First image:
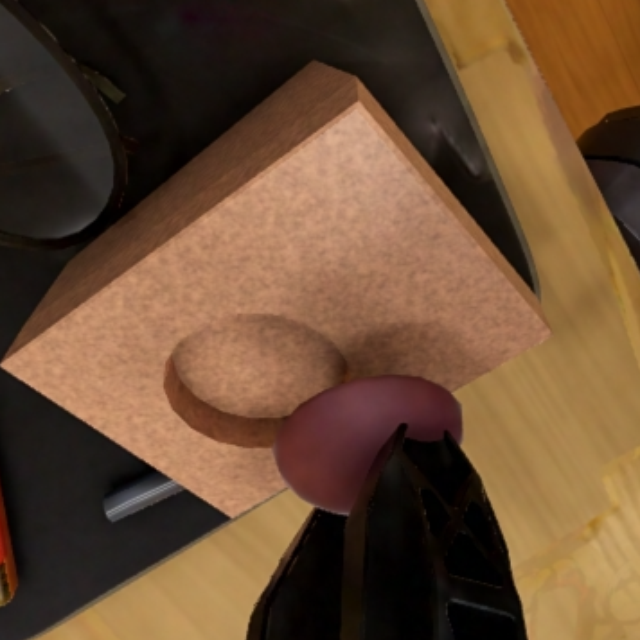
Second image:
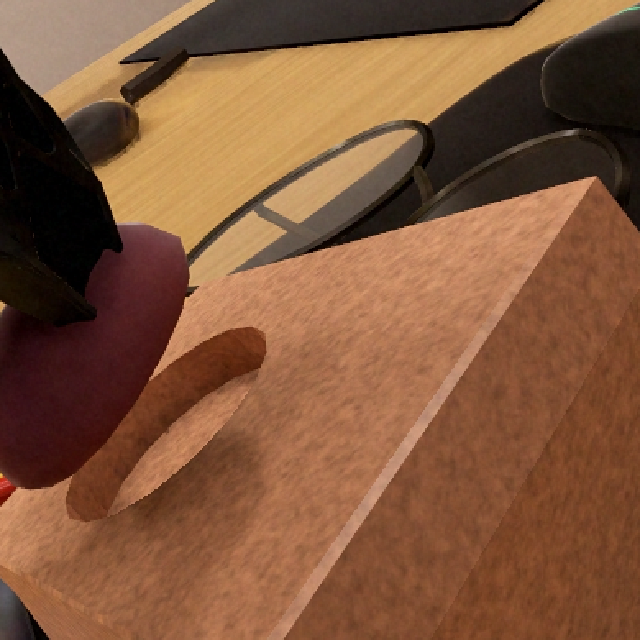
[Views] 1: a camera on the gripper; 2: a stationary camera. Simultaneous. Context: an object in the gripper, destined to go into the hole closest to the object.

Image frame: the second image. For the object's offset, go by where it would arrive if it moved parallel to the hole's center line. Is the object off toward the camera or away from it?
toward
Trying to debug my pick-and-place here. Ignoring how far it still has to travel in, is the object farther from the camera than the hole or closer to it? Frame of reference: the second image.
Closer
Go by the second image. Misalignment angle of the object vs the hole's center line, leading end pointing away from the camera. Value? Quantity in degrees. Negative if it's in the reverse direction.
3.4
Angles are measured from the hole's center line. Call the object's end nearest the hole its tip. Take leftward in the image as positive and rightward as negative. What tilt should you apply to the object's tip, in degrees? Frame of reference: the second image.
14.4°
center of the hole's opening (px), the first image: x=258, y=385
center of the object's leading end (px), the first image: x=367, y=424
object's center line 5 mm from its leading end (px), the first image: x=372, y=447
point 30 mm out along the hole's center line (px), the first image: x=242, y=500
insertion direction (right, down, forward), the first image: [-0.07, -0.48, 0.88]
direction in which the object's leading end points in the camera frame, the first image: [-0.20, -0.65, 0.73]
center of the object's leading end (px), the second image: x=107, y=364
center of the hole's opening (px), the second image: x=163, y=418
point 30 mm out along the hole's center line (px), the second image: x=44, y=289
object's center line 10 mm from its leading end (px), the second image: x=46, y=326
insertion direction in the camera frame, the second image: [0.65, 0.74, 0.17]
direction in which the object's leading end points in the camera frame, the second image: [0.80, 0.54, 0.25]
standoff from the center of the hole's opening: 20 mm
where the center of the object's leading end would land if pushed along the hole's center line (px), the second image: x=201, y=465
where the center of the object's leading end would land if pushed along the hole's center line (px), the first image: x=363, y=355
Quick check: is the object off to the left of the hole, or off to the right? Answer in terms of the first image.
It's off to the right.
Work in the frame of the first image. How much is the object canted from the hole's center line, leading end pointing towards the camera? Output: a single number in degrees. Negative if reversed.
12.0
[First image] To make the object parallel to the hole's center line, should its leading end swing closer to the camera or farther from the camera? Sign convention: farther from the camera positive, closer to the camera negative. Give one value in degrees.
12.0
